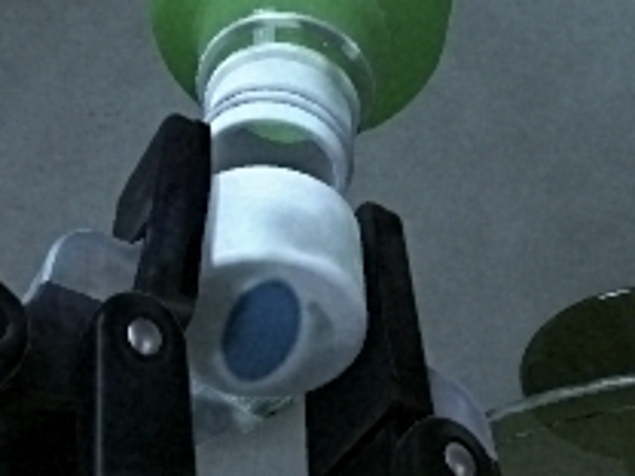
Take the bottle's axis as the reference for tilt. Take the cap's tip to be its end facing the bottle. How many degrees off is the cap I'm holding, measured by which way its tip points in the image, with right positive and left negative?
-6°

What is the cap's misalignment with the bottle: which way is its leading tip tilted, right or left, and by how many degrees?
Left, 6 degrees

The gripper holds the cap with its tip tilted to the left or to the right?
The tip is tilted to the left.

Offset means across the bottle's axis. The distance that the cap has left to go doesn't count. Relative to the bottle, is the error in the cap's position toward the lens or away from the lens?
Toward the lens

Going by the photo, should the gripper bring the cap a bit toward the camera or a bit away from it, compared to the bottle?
A bit away from the camera, 2 mm.

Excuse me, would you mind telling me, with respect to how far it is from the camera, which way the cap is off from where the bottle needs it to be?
Too near the camera
